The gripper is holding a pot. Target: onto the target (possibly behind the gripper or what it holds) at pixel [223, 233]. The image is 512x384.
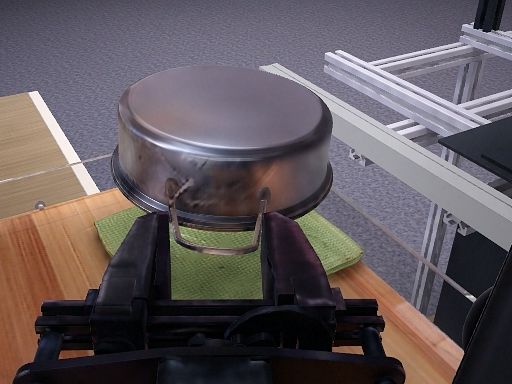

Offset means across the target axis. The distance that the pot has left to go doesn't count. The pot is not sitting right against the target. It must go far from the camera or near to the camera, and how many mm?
Far from the camera, by 16.6 mm.

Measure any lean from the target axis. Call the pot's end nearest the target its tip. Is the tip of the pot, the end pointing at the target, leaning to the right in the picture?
No

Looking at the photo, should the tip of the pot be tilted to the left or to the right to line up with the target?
To the right.
